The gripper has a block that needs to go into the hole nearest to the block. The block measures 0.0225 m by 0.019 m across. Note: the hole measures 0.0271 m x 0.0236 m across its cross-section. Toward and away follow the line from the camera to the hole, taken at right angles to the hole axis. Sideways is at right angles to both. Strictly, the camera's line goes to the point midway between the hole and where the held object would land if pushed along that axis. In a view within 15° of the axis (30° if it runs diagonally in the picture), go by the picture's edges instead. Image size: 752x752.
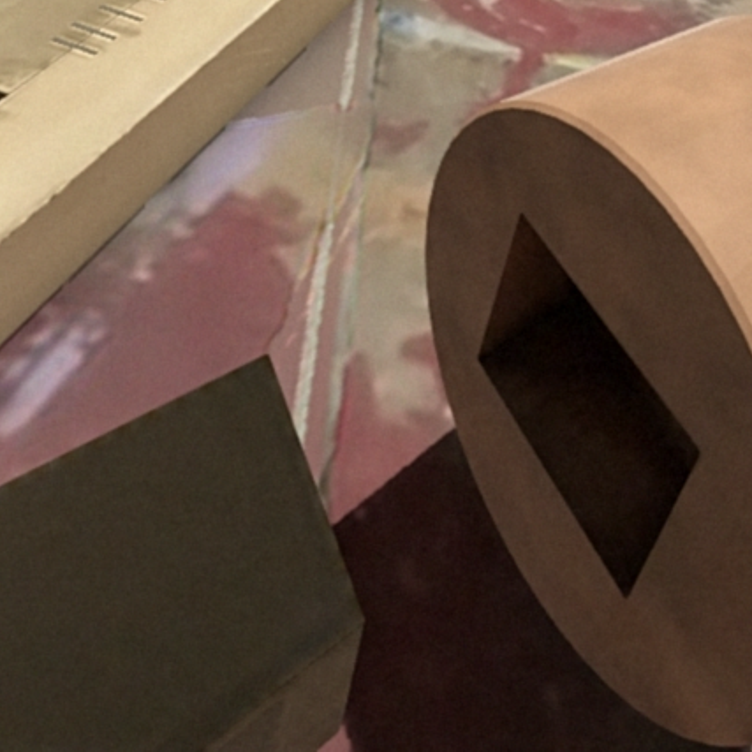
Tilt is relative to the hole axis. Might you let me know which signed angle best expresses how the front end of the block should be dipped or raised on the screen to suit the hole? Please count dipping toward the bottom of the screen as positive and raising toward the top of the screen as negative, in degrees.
-2°
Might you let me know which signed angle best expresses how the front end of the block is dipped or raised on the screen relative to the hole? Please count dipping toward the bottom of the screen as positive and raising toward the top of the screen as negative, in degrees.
+2°
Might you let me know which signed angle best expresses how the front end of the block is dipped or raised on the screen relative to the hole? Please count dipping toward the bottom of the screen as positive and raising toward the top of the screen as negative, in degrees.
+2°
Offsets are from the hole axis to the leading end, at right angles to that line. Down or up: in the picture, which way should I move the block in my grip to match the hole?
down
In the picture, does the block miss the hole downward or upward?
It misses upward in the picture.
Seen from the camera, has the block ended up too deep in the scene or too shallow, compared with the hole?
Too deep
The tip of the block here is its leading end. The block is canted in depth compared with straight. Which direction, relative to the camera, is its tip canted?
Toward the camera
